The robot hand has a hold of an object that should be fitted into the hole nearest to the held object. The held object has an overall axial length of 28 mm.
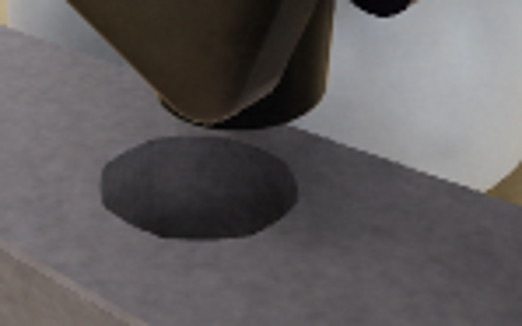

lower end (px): x=239, y=85
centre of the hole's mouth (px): x=197, y=182
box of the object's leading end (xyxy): [154, 44, 328, 134]
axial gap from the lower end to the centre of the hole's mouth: 9 mm
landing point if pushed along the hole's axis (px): x=236, y=169
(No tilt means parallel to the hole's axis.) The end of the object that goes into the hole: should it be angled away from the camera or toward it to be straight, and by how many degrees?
Toward the camera, 6°
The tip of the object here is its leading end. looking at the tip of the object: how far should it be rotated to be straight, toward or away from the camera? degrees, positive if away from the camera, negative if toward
-6°
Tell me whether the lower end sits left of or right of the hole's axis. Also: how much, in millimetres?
right, 4 mm
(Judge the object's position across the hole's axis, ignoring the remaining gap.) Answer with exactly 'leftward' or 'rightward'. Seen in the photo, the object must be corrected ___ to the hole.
leftward
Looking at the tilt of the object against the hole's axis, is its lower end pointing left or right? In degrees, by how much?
right, 4°
